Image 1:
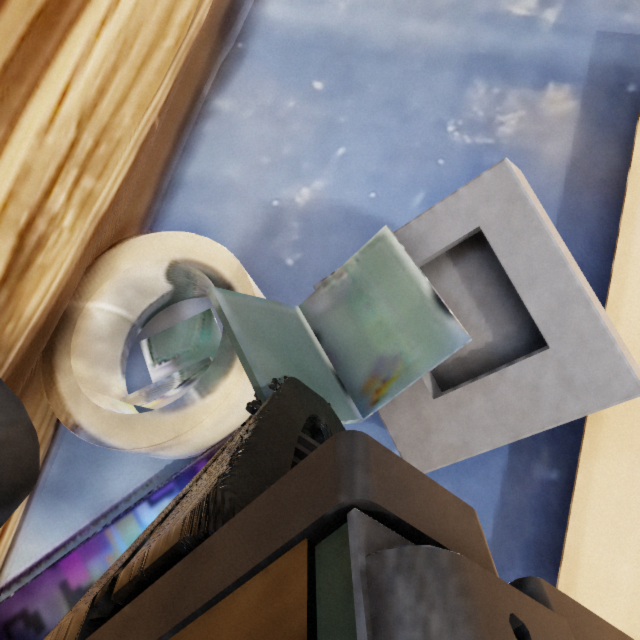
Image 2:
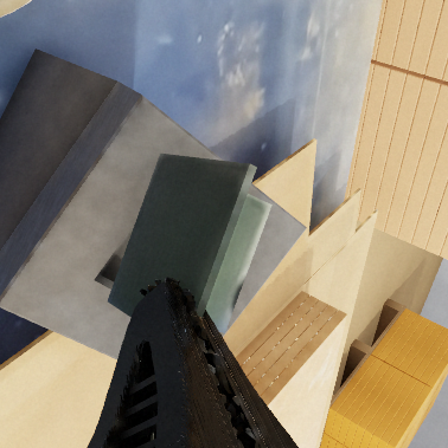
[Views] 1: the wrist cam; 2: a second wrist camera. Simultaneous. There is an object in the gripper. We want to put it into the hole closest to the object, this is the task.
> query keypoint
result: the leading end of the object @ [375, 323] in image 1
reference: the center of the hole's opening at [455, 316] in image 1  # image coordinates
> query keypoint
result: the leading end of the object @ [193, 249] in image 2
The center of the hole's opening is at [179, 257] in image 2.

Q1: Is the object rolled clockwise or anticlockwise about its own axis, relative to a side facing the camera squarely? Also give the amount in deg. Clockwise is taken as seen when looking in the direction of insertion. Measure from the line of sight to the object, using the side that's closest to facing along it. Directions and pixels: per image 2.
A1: 0.2° anticlockwise
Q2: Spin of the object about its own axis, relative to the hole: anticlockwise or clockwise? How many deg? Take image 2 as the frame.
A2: 11.0° anticlockwise
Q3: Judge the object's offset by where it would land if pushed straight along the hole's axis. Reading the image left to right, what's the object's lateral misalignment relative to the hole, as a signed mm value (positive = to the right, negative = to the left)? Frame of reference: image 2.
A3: -5 mm
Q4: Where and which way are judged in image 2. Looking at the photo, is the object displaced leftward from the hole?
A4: Yes
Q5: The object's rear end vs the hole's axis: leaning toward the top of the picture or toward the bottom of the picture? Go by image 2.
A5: Up
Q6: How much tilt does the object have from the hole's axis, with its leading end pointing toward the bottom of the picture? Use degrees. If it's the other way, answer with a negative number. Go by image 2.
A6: 9.0
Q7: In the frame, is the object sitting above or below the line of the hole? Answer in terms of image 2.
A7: Above
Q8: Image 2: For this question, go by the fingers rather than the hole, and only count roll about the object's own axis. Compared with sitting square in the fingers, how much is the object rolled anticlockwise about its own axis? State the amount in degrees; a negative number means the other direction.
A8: -2.1
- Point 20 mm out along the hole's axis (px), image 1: [438, 324]
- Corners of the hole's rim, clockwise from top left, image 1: [374, 289], [479, 226], [549, 348], [433, 399]
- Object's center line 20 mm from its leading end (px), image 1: [342, 316]
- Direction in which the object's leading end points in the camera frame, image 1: [0.56, 0.12, 0.82]
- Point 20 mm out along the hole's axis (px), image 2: [198, 279]
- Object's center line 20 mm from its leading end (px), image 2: [229, 262]
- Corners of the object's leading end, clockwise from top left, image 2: [160, 153], [267, 204], [221, 331], [107, 301]
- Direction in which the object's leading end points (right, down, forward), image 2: [-0.57, -0.24, 0.79]
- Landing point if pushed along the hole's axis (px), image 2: [163, 217]
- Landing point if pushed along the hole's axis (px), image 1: [408, 312]
